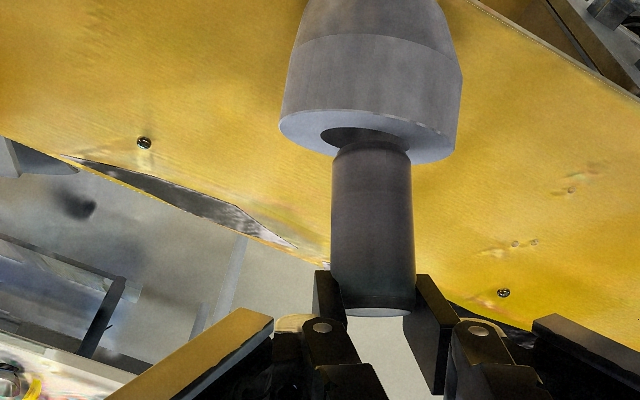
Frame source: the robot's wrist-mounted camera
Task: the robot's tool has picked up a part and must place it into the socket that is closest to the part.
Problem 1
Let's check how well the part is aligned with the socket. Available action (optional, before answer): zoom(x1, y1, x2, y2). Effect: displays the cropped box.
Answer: zoom(210, 60, 530, 380)
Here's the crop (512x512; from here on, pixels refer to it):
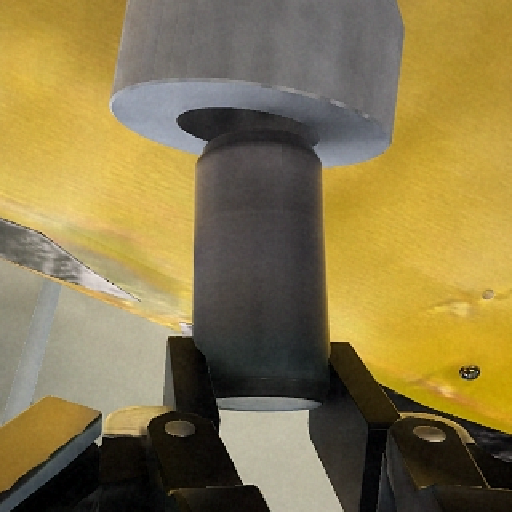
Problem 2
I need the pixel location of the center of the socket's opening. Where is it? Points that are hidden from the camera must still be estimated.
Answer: [247, 131]
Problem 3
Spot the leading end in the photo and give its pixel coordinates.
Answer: [257, 152]
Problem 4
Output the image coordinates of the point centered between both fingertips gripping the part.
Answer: [254, 374]
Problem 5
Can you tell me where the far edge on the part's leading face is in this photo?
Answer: [255, 174]
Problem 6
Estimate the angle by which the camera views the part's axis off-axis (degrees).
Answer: 65 degrees
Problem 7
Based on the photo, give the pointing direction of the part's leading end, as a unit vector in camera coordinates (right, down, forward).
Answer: [0.02, -0.94, 0.33]
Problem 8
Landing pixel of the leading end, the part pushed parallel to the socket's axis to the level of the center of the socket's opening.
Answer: [260, 129]
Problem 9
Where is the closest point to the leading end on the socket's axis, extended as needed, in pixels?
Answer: [244, 153]
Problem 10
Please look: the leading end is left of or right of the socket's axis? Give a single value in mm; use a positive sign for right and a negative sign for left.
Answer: 2.8
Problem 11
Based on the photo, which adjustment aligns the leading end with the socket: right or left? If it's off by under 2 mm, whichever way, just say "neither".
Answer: Left
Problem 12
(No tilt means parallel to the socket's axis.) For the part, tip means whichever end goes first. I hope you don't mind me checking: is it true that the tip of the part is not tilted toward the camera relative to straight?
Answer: Yes
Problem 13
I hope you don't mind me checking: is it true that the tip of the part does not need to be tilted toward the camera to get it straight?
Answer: No
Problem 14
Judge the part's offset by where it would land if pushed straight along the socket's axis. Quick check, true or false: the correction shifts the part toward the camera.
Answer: False
